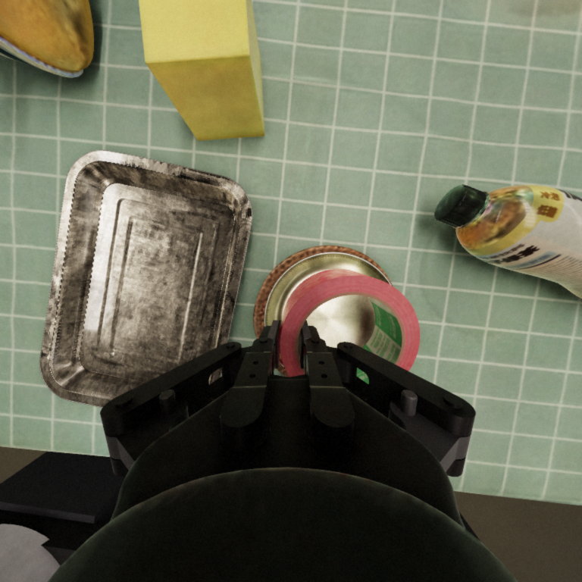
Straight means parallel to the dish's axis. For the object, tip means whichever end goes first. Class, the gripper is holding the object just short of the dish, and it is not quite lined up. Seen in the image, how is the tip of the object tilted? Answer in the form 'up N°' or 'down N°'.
up 10°
